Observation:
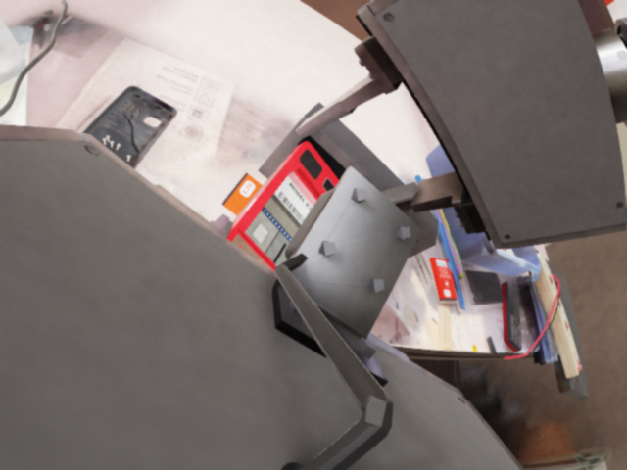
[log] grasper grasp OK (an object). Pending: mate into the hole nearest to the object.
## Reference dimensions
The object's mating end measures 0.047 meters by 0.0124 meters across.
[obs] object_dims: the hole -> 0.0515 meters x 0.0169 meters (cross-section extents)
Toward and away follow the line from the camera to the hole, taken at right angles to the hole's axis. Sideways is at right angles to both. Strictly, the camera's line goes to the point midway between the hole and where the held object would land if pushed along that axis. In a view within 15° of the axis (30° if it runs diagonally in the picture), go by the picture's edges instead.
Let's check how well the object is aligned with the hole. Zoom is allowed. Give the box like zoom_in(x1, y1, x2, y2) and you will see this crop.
zoom_in(210, 100, 390, 280)
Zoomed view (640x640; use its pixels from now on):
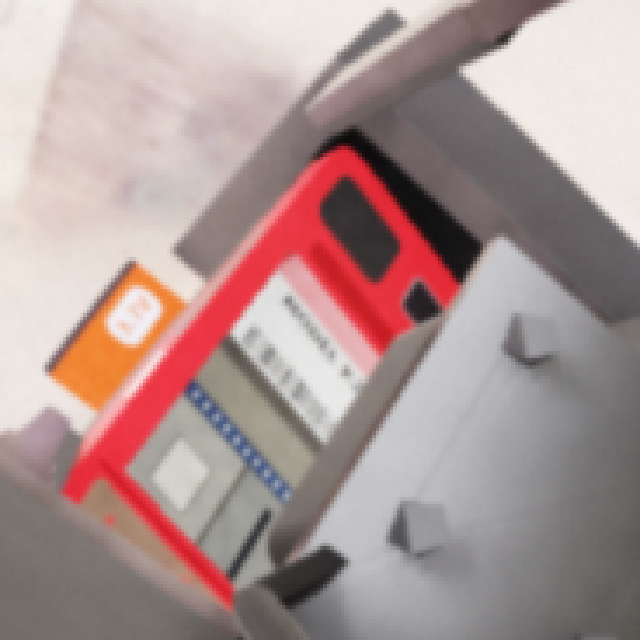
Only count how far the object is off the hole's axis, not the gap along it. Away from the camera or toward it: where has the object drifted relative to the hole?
Away from it
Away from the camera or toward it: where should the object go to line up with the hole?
Toward it
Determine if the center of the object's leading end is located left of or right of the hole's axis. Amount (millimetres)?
2 mm left
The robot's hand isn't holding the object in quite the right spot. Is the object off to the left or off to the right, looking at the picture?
It's off to the left.
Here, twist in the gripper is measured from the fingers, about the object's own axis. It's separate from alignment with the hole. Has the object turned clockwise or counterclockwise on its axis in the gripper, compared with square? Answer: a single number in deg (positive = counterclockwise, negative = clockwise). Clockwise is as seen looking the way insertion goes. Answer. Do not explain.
-13
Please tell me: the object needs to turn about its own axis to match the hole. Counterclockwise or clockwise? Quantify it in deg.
12° counterclockwise
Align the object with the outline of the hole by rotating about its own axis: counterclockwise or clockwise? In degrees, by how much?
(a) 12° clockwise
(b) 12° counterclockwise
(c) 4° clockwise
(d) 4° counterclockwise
b
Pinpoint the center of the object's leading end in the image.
(392, 238)
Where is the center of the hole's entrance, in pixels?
(414, 226)
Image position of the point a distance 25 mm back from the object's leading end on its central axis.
(348, 304)
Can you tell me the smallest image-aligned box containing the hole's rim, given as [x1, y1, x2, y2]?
[301, 118, 529, 329]
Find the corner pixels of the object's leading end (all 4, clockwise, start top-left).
(307, 169), (349, 143), (476, 307), (432, 327)
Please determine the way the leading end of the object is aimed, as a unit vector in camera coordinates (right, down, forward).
[0.36, -0.66, 0.66]
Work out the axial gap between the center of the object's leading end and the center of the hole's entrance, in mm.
2
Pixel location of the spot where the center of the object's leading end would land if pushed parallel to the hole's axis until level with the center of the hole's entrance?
(396, 234)
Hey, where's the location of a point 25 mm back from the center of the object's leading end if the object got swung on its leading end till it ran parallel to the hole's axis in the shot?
(347, 301)
